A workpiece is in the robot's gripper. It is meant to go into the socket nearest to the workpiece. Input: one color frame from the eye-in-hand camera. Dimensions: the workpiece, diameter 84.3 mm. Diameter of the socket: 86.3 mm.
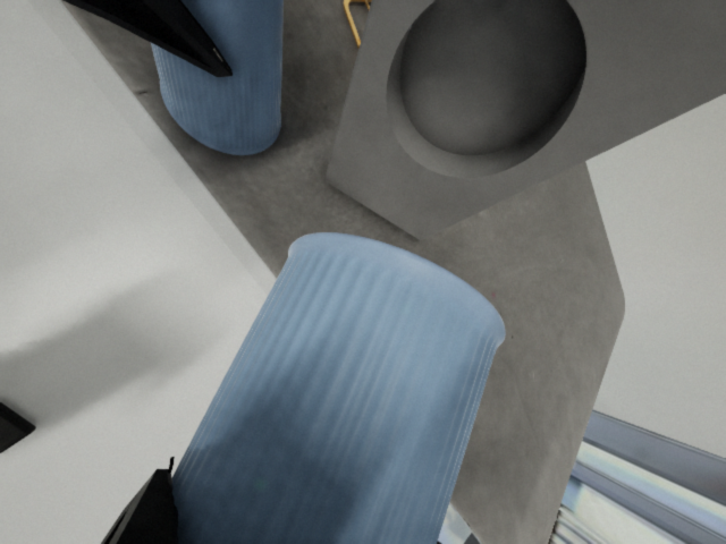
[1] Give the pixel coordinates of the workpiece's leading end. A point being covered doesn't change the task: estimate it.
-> x=383, y=302
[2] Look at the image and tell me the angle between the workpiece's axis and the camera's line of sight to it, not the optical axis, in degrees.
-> 71
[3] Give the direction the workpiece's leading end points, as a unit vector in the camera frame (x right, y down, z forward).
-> [0.41, -0.81, 0.41]
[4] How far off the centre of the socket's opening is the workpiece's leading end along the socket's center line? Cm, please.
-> 10.56 cm
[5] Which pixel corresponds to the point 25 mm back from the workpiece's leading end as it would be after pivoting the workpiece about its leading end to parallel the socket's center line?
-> x=357, y=362
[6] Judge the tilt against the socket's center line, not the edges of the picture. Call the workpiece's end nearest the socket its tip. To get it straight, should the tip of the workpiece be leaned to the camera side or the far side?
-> Lean it 9° to the camera side.
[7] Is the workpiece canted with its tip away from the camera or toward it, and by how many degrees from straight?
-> Tip away from the camera, 9°
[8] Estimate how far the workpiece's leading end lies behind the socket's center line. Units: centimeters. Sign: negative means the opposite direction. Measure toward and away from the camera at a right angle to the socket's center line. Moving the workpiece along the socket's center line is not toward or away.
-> 0.63
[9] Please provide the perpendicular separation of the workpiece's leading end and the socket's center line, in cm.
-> 0.63
